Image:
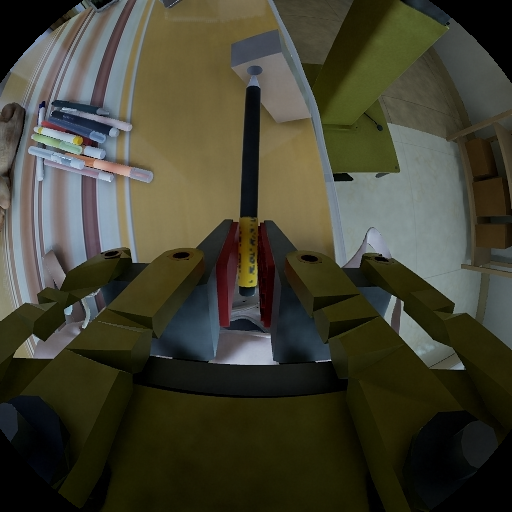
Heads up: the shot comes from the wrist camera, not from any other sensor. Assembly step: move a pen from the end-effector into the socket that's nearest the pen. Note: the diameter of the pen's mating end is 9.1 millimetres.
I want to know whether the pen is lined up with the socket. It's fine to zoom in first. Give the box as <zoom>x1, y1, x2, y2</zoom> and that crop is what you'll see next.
<zoom>200, 30, 300, 130</zoom>
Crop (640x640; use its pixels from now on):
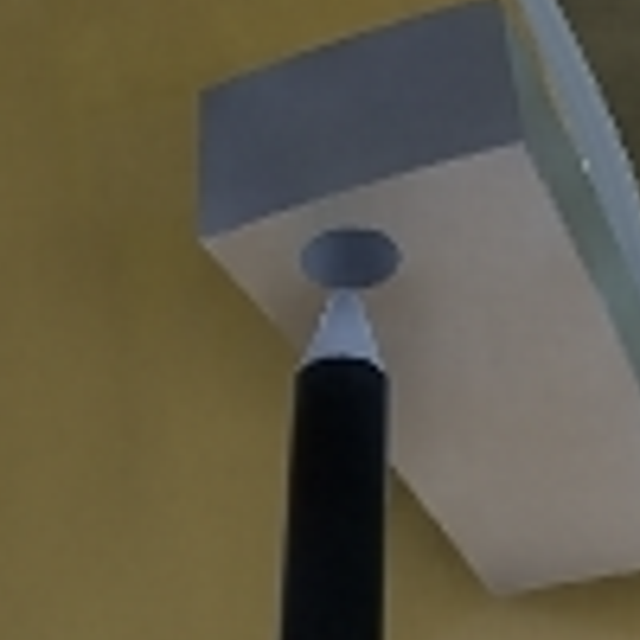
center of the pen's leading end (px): [345, 289]
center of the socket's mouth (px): [350, 259]
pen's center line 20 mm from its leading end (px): [339, 432]
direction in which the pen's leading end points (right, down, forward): [0.03, -1.00, -0.09]
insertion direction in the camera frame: [-0.04, -0.99, -0.09]
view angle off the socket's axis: 45°
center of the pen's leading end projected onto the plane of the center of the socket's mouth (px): [345, 279]
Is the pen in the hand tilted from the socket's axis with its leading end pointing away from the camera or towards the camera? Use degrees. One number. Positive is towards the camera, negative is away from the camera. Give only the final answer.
0
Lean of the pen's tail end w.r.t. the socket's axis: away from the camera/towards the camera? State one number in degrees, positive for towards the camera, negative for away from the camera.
0
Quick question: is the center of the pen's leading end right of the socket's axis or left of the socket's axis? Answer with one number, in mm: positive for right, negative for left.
-0.6
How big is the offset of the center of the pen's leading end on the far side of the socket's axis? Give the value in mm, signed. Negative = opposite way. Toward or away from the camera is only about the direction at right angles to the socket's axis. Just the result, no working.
+3.1
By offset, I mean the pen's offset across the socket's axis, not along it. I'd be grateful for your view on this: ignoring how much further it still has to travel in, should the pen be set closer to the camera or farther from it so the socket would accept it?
closer
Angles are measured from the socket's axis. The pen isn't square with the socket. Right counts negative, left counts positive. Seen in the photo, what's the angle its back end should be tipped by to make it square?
-4°
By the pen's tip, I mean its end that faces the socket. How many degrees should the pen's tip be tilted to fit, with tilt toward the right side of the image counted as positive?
-4°
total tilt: 4°
